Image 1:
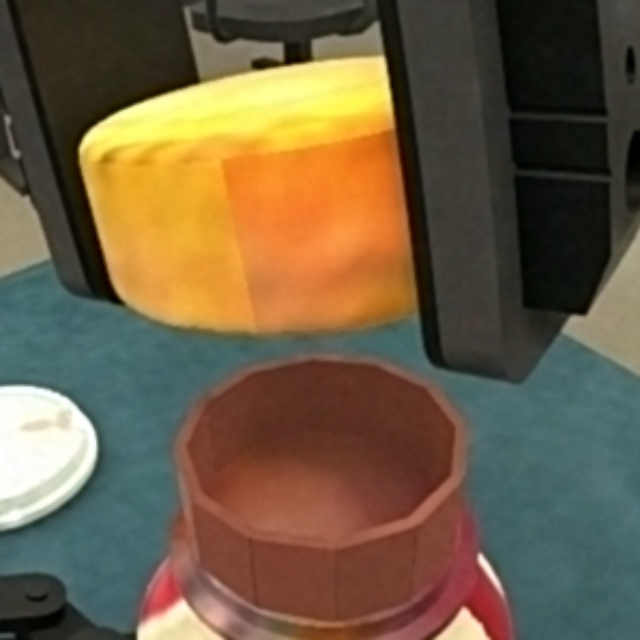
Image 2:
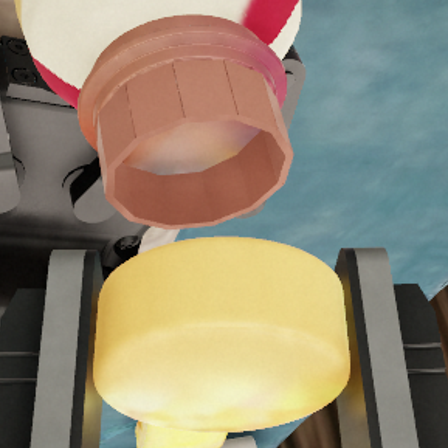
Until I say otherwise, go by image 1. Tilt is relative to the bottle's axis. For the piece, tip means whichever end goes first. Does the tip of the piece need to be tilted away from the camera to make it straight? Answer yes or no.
yes

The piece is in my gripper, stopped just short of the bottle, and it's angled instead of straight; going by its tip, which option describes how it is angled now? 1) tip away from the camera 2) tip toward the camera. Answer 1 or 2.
2

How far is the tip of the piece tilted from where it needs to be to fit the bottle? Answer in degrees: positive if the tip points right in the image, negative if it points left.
+6.9°
